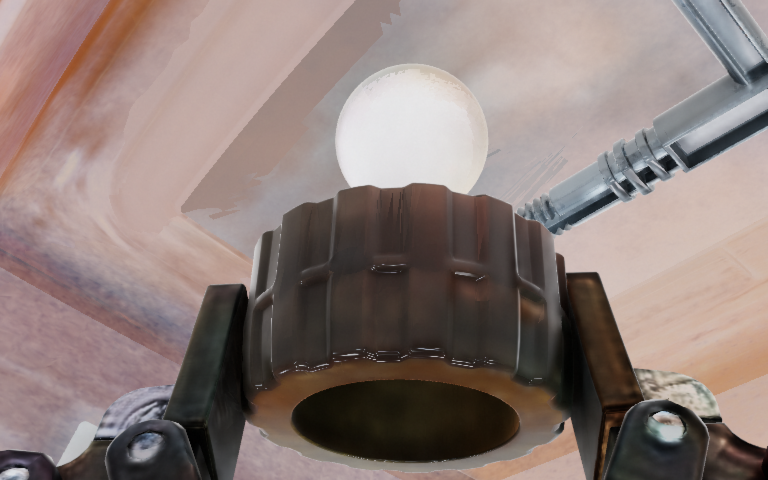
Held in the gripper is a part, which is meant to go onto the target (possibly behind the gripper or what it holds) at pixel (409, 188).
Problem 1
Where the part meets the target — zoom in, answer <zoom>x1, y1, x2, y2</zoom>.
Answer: <zoom>180, 40, 610, 470</zoom>
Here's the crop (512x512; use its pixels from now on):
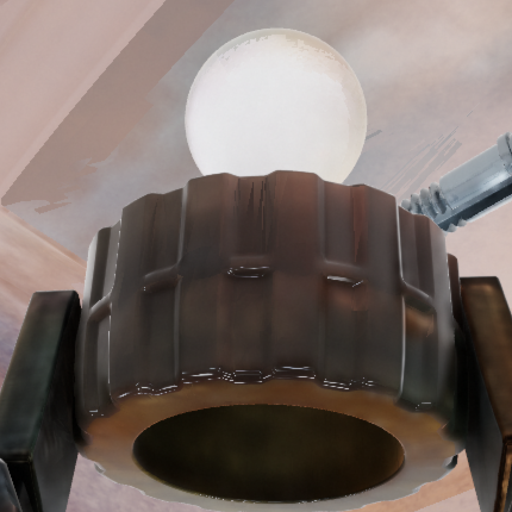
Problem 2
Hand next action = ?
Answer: Swing the part's back end 14° towards the camera, pivoting on its leading end. Then slide it straight on.
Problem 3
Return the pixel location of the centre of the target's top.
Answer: (273, 177)
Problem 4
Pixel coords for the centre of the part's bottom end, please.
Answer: (270, 277)
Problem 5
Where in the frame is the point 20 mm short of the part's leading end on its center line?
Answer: (269, 387)
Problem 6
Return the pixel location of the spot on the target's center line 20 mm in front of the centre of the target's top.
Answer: (269, 250)
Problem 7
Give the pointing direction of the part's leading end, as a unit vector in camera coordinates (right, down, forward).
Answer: [0.03, -0.83, 0.55]
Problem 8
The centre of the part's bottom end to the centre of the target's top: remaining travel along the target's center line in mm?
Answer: 27.0 mm
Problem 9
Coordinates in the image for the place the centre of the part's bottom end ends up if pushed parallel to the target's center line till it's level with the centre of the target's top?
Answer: (276, 175)
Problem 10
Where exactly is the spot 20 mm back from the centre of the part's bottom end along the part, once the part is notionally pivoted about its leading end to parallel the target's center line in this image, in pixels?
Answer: (266, 371)
